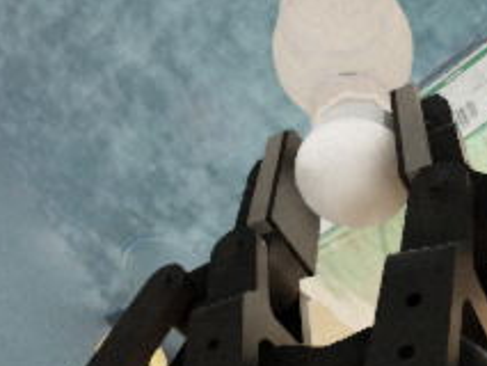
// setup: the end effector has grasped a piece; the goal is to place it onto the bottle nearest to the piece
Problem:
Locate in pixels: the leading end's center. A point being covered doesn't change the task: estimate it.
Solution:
[359, 156]
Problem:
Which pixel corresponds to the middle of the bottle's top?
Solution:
[355, 129]
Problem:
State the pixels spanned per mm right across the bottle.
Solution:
3.5
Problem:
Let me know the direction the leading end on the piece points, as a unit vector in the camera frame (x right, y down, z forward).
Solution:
[0.22, -0.25, 0.94]
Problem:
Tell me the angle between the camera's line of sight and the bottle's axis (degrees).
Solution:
31
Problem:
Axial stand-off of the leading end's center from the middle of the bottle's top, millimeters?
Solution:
8 mm
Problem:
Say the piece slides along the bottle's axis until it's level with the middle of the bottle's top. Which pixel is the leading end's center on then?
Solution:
[357, 140]
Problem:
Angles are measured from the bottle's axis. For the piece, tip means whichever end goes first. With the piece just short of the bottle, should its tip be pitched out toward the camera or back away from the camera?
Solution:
Out toward the camera
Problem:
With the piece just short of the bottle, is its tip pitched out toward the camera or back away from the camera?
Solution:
Back away from the camera
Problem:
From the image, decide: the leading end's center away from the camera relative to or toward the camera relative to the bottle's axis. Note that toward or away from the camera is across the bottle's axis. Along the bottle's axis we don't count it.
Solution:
Away
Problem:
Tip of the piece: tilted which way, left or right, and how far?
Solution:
10° to the right
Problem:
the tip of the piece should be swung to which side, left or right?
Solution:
left
